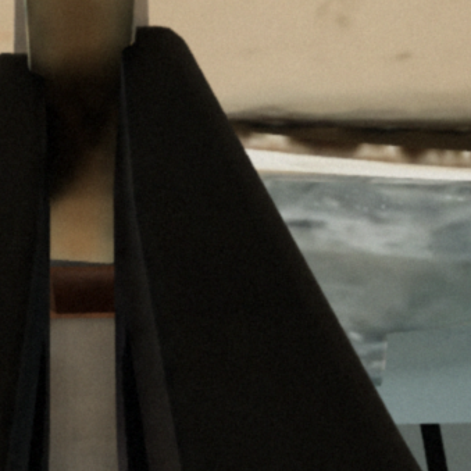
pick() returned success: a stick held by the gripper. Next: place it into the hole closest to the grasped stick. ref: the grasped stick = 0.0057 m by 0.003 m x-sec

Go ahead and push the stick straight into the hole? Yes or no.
No. Swing the stick's tail end 7° closer to the camera, pivoting on its leading end. Roll it 5° counterclockwise, as seen from its tail end. Then guide it straight in.

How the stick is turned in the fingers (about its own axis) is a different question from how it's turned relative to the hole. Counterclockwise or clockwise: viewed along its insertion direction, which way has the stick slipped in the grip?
It has slipped clockwise in the grip.

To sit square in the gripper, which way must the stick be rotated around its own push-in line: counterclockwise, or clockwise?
It must be rotated counterclockwise, by 5 degrees.

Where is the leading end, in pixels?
[80, 245]

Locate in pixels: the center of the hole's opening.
[86, 291]

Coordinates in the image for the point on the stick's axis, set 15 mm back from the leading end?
[81, 144]

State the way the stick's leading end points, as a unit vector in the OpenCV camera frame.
[-0.03, 0.49, 0.87]

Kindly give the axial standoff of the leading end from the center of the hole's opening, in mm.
11.9

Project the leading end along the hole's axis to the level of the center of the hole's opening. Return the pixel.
[82, 289]
